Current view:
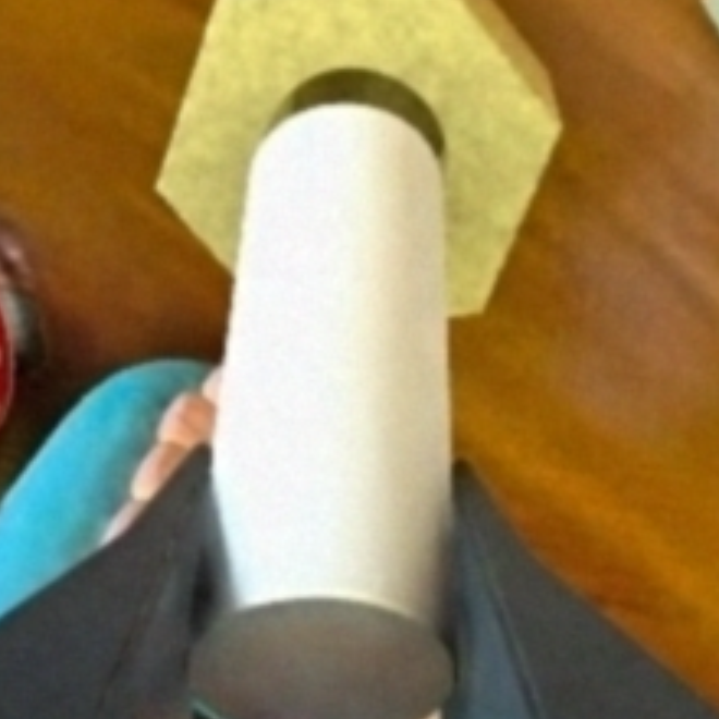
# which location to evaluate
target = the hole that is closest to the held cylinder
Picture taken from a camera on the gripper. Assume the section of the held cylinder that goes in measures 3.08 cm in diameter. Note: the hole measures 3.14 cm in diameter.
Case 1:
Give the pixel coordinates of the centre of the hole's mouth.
(354, 160)

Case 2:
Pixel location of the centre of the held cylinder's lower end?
(345, 182)

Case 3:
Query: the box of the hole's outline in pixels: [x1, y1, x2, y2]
[262, 68, 446, 247]

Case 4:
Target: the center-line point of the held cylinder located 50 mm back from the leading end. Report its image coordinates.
(340, 409)

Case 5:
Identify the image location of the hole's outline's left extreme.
(262, 158)

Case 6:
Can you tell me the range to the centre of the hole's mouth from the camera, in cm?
23.2 cm

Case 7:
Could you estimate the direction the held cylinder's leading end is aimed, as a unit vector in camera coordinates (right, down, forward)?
[0.01, -0.69, 0.72]

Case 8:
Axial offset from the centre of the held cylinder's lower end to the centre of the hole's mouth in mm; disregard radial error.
Hard to tell when looking along the axis: about 5 to 29 mm. A side view would settle it.

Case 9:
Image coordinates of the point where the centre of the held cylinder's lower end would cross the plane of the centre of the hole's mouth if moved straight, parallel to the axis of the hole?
(354, 158)

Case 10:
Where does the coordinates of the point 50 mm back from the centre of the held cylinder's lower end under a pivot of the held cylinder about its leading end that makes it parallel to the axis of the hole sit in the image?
(307, 282)

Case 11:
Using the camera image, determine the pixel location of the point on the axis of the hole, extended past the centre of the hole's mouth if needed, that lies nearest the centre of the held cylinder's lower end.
(345, 184)

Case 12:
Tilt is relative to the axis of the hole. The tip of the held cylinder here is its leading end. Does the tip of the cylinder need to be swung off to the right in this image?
Yes.

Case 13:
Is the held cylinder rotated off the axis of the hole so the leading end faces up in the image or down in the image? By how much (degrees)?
Up, 22°

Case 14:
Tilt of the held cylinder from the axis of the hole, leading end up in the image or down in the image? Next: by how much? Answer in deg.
Up, 22°
